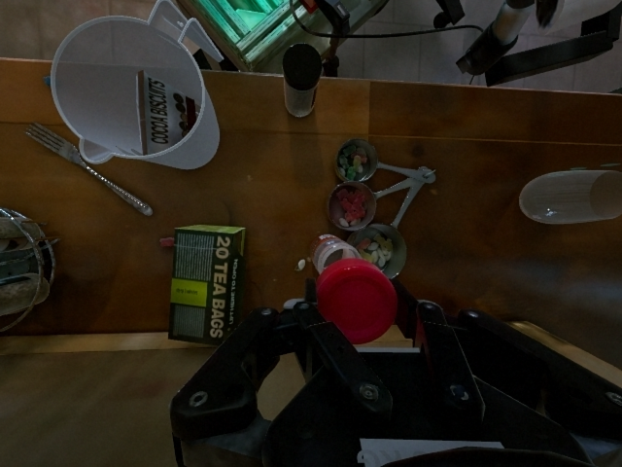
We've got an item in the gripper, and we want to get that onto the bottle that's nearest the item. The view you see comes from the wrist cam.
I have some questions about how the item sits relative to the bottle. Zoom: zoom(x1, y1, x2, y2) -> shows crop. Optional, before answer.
zoom(240, 170, 400, 330)
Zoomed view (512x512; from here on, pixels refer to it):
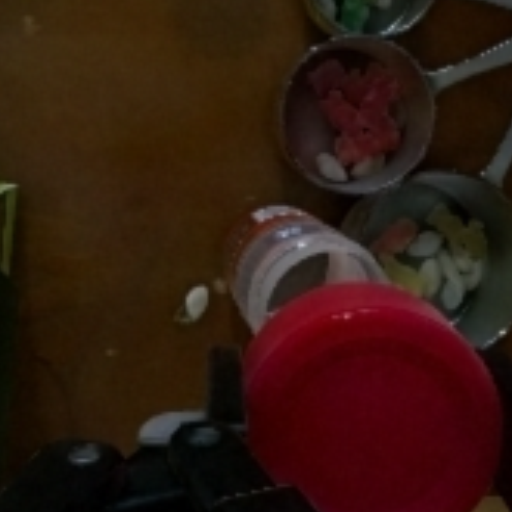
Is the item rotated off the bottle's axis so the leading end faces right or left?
right
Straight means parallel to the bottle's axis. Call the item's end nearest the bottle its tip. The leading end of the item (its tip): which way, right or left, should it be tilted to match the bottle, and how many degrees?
Left, 5°
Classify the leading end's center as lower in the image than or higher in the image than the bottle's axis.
higher
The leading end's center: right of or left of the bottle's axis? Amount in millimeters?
left, 13.8 mm
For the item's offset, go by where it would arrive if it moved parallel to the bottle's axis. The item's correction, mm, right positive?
13.8 mm
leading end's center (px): (355, 398)
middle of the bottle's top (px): (321, 306)
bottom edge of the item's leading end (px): (352, 510)
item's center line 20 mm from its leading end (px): (373, 440)
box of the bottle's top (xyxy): [253, 238, 388, 373]
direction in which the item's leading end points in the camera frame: [0.00, -0.14, 0.99]
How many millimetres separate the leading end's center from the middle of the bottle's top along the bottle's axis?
Hard to tell at this size: about 82 to 109 mm. A closer look would settle it.
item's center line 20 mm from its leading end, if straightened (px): (382, 434)
